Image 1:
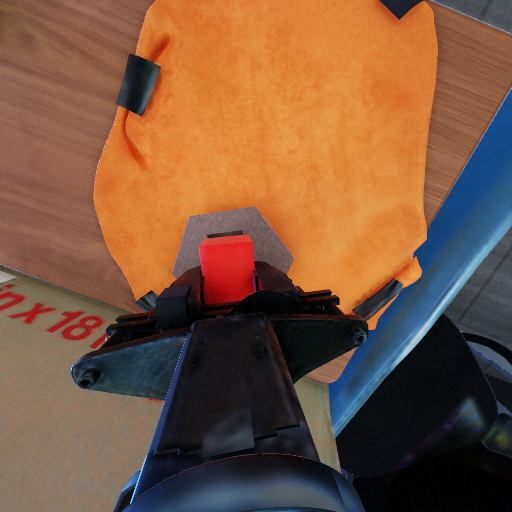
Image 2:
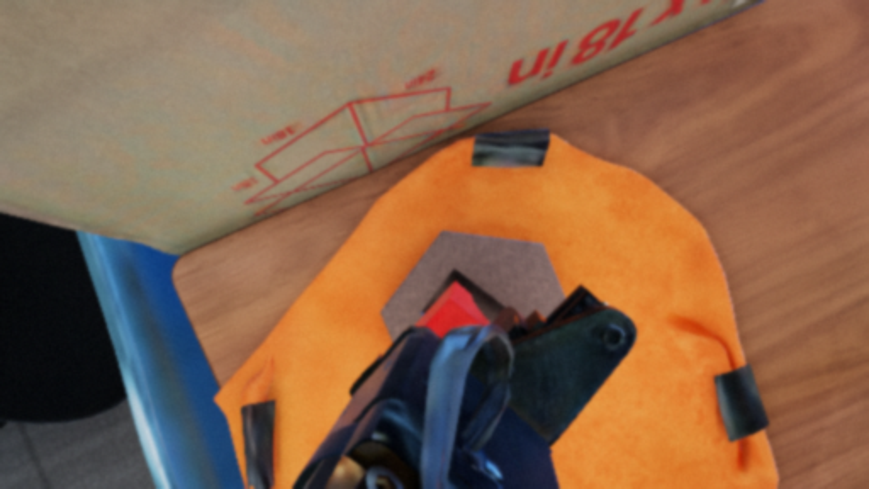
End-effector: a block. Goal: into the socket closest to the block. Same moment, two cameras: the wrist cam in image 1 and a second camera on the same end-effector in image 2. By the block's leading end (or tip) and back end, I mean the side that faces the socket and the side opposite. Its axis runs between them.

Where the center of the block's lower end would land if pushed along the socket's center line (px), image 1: x=237, y=266
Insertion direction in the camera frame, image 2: [-0.03, 0.01, 1.00]
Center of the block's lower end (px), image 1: x=231, y=276
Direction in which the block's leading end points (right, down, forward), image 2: [0.11, -0.12, 0.99]
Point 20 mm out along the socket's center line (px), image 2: x=488, y=333
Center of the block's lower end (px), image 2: x=482, y=346
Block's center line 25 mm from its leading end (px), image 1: x=231, y=291
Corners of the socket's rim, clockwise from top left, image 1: x=206, y=234, x=242, y=229, x=253, y=296, x=220, y=300
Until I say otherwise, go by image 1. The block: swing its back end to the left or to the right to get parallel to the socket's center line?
Left
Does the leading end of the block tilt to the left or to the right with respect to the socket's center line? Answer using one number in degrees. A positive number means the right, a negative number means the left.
-11
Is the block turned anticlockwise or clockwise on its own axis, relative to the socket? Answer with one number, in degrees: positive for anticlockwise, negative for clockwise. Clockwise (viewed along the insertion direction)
-4
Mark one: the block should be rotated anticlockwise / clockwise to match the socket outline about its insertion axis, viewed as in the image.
anticlockwise
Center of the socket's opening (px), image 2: x=482, y=325
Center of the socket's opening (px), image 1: x=230, y=266
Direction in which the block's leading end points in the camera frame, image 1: [-0.12, -0.23, 0.96]
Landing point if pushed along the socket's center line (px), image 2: x=474, y=333
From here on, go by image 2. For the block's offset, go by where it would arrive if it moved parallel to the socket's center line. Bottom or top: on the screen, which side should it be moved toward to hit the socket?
top
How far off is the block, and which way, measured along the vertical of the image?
4.4 mm toward the bottom
